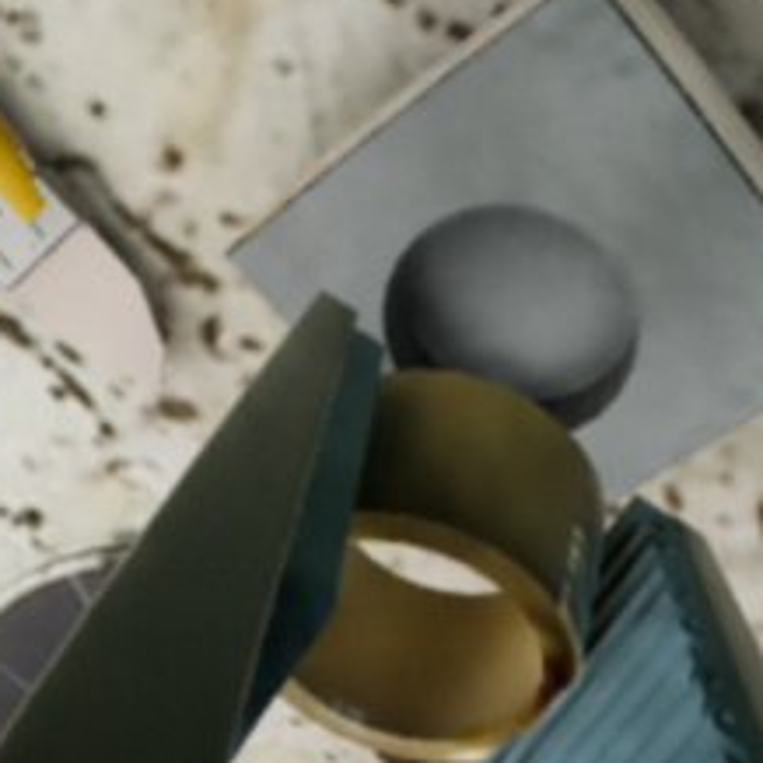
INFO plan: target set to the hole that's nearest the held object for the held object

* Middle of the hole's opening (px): (510, 327)
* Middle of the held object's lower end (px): (449, 500)
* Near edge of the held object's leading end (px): (487, 376)
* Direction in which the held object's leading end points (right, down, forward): [0.17, -0.68, 0.71]
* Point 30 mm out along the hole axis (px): (468, 461)
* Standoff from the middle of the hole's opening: 36.6 mm
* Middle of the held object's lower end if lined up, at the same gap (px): (457, 499)
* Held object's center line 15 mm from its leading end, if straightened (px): (417, 604)
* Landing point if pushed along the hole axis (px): (503, 328)
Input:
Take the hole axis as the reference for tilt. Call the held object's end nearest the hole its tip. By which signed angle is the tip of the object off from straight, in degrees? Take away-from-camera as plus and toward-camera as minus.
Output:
-10°
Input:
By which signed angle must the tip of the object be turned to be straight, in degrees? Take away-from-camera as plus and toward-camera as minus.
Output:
+10°
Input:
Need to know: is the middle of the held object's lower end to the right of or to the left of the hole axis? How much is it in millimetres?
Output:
Left, 0.6 mm
